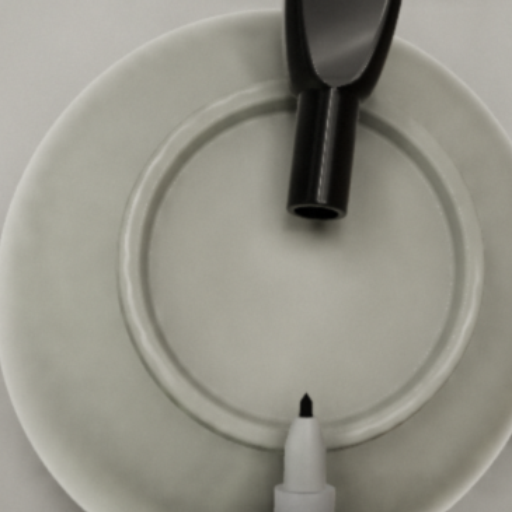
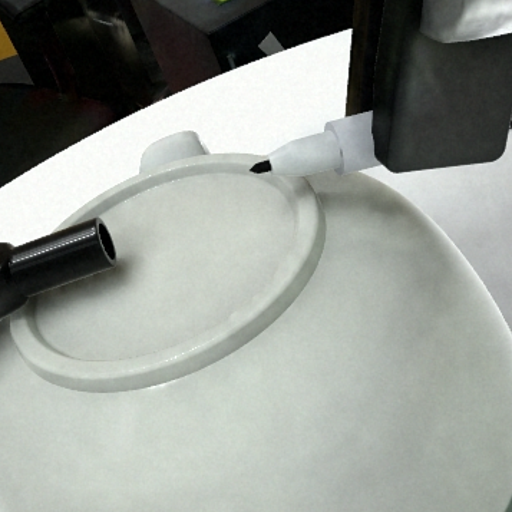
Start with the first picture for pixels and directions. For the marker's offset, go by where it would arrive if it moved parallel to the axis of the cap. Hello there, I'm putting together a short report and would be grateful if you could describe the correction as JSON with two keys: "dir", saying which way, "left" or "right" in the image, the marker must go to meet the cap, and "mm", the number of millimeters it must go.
{"dir": "left", "mm": 2}
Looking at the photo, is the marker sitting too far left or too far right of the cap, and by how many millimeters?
Too far right, 2 mm
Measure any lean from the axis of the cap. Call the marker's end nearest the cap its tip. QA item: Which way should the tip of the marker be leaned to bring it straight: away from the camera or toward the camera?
The tip should be leaned 12° away from the camera.
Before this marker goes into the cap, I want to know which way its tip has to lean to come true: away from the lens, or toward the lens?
Away from the lens
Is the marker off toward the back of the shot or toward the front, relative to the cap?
Toward the front
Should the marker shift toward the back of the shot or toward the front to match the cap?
Toward the back
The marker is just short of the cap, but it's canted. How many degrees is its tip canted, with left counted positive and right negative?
+6°
